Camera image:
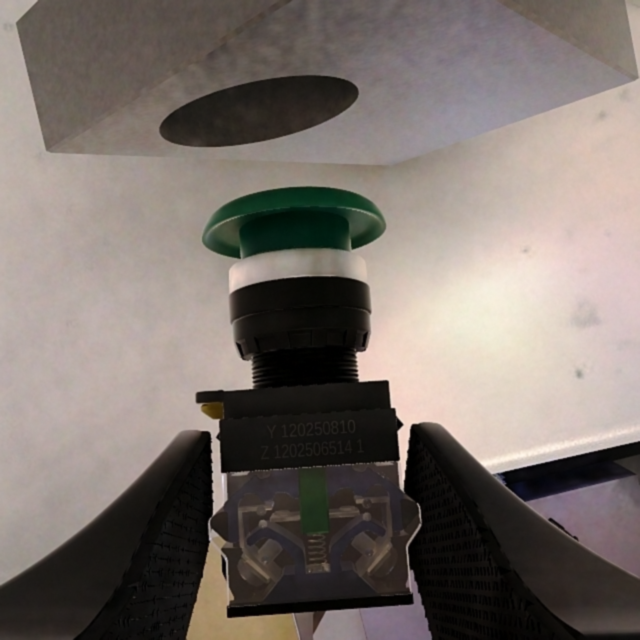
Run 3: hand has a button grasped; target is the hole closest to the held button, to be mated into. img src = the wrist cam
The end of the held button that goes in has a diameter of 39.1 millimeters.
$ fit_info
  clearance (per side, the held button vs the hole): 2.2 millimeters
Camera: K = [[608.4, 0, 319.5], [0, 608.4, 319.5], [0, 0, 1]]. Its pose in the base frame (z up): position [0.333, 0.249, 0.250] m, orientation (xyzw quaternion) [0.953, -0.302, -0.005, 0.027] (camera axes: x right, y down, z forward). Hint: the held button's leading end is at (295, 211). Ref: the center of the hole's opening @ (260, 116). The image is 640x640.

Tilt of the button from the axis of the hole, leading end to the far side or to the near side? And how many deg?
Far side, 12°

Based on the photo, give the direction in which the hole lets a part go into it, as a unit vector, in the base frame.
[0.39, 0.92, 0.00]

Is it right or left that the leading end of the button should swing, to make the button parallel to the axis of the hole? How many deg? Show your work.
Leading end at (295, 211)
50 mm back along its center line: (310, 448)
If it were straight, that would be at (343, 436)
The difference has a component of 34.4 px left
At about 4.76 px/mm, that's 34.4 / 4.76 = 7.2 mm
Its tail end leans asin(7.2 / 50) = 8° that way, so its leading end points right
Answer: Left, 8°

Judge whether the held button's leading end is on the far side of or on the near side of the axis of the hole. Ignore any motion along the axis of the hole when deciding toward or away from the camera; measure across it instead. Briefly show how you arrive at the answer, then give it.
Leading end at (295, 211), hole at (260, 116)
Gap along the axis ≈ 21.8 mm
Pushed straight in, it lands at (273, 109)
Its miss has a component of 3.4 px to the near side
Scale that way ≈ 1.38 px/mm
Offset = 3.4 / 1.38 = 2.5 mm
Answer: Near side

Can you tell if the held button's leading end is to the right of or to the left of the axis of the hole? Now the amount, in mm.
Right, 3.0 mm

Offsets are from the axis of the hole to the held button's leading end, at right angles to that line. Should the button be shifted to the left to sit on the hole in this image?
Yes

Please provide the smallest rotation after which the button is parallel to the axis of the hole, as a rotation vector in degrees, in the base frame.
[11, -5, 8]

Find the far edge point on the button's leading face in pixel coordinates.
(297, 235)

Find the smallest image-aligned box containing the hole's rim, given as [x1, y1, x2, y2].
[159, 75, 358, 147]

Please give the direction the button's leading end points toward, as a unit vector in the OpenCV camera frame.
[-0.07, -0.98, 0.16]
